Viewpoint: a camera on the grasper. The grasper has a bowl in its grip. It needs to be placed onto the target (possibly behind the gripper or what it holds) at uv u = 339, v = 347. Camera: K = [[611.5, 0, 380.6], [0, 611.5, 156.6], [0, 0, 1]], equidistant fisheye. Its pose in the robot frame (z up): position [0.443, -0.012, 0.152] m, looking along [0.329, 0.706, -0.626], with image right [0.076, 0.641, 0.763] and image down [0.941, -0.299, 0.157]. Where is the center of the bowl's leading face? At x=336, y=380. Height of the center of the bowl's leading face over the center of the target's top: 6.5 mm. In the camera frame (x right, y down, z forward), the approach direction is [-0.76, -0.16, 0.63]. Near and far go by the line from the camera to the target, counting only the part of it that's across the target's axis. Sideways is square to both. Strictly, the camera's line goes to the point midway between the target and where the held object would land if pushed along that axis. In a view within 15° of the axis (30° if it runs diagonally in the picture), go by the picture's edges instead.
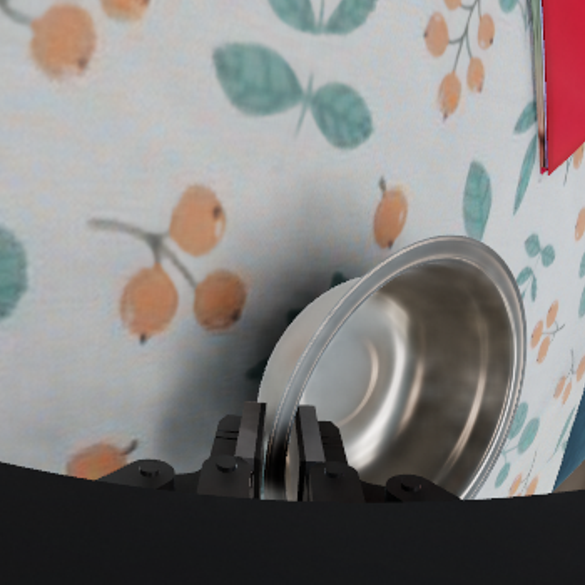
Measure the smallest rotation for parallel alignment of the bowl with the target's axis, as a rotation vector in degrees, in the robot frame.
[-4, 6, 0]

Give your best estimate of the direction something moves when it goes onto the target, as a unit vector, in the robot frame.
[0.00, 0.00, -1.00]

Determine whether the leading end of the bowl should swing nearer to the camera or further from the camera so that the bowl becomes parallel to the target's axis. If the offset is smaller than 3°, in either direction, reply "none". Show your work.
If it were straight, the bowl would be seen about 54° from end-on
It's seen about 48° from end-on
Its tail end leans 54 - 48 = 6° nearer to the camera, so its leading end points further from the camera
So: nearer

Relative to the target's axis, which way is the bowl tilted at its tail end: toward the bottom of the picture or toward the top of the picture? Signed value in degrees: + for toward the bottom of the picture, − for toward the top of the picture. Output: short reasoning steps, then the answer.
Leading end at x=336, y=380
30 mm back along its center line: x=392, y=408
If it were straight, that would be at x=396, y=411
The difference has a component of 1.2 px toward the top of the picture
At about 2.71 px/mm, that's 1.2 / 2.71 = 0.4 mm
Its tail end leans asin(0.4 / 30) = 1° that way, so its leading end points toward the bottom of the picture
So: -1
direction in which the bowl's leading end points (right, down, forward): [-0.71, -0.08, 0.70]
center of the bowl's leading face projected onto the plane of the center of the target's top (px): x=324, y=374
